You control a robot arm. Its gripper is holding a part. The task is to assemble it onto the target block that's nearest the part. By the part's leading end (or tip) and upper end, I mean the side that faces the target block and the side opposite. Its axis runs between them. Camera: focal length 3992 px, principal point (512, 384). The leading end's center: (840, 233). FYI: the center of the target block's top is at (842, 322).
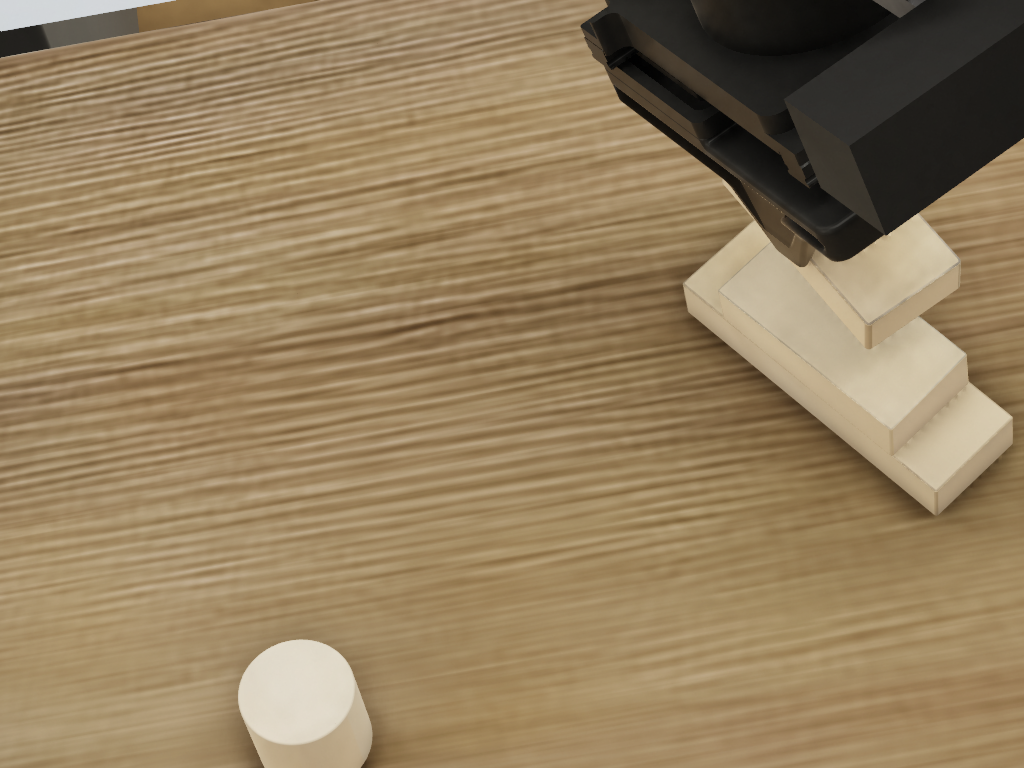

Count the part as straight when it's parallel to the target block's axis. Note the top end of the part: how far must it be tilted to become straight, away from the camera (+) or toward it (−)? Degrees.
4°
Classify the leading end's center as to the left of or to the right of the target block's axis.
right
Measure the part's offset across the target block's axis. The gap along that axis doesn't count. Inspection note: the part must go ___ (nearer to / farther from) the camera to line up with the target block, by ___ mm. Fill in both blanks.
Nearer to, 11 mm
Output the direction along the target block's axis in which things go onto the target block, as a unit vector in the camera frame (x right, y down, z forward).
[0.11, 0.48, 0.87]
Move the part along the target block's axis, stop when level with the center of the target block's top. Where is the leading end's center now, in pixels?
(844, 283)
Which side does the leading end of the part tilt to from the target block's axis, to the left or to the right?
left
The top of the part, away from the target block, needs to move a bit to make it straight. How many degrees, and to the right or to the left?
2° to the left
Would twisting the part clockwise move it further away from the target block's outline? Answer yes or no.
Yes
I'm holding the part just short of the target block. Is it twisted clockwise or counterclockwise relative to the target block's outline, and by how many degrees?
Clockwise, 9 degrees.
